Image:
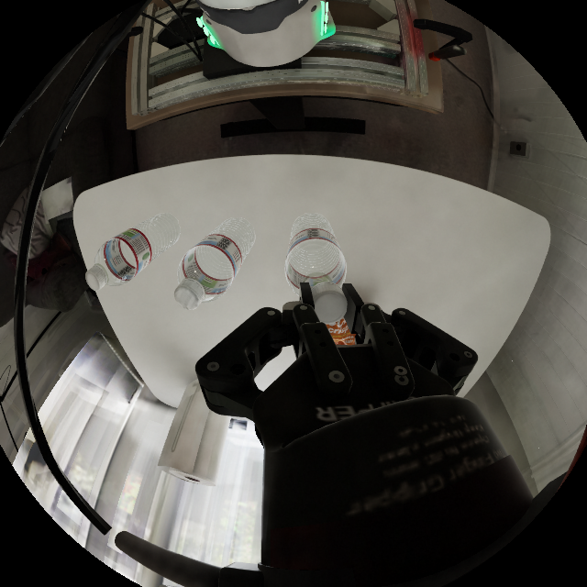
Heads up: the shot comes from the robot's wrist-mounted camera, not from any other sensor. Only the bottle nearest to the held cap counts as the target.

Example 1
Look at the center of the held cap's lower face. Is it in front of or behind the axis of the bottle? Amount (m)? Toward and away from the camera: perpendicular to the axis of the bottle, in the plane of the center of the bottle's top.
In front, 0.010 m
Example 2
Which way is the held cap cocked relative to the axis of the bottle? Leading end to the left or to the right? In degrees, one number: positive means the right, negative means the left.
-5
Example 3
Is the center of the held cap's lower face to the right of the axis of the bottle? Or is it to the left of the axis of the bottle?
Right
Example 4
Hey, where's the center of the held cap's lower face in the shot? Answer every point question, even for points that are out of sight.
[325, 298]
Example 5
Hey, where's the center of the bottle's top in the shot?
[317, 287]
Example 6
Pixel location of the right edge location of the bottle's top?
[333, 285]
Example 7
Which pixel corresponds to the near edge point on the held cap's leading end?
[323, 281]
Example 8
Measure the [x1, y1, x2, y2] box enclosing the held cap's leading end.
[307, 281, 343, 314]
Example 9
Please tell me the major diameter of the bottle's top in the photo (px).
33 px
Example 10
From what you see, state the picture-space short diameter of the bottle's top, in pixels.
28 px
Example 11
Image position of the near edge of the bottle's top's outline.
[315, 272]
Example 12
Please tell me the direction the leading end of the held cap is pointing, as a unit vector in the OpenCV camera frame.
[-0.02, -0.44, 0.90]
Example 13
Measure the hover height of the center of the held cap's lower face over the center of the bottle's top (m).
0.034 m
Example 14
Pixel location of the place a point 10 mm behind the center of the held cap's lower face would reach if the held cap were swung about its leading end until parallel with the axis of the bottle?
[326, 306]
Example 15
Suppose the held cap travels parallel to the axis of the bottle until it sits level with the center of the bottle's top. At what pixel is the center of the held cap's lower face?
[322, 277]
